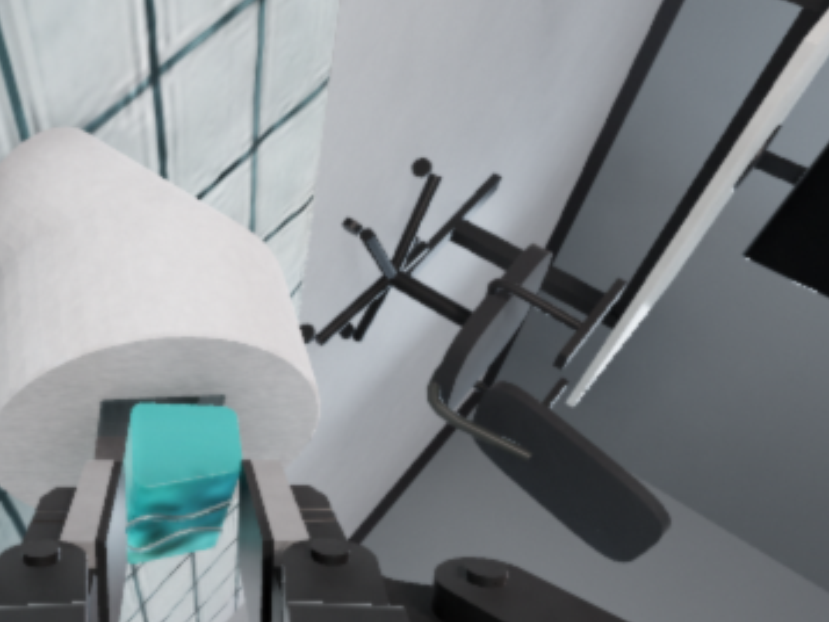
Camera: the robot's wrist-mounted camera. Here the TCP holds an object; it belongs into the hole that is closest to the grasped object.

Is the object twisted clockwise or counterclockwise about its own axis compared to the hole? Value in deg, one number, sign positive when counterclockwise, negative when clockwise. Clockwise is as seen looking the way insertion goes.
0
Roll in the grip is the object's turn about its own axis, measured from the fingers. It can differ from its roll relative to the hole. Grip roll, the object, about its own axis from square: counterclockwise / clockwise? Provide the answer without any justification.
clockwise
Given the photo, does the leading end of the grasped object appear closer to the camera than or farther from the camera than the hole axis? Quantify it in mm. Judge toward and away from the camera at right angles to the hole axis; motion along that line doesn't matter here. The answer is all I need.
closer, 0.4 mm
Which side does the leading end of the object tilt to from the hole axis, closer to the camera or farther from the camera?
farther
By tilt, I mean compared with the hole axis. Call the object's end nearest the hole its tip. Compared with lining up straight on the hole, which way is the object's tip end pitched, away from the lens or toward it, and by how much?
Away from the lens, 4°
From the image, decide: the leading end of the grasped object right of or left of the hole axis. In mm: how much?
right, 3.8 mm
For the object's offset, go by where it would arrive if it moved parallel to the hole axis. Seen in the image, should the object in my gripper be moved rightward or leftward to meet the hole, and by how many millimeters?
Leftward, 3.8 mm
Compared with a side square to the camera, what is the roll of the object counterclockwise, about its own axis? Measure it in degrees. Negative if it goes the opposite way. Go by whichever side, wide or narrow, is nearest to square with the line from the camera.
-10
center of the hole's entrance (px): (154, 444)
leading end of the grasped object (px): (174, 447)
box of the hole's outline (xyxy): [90, 394, 226, 487]
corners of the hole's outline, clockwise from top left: (101, 400), (226, 394), (199, 481), (90, 487)
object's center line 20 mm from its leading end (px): (180, 534)
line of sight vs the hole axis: 58 deg
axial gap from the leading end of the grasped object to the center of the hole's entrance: 1.8 mm
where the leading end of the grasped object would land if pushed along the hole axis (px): (172, 439)
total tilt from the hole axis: 7 deg
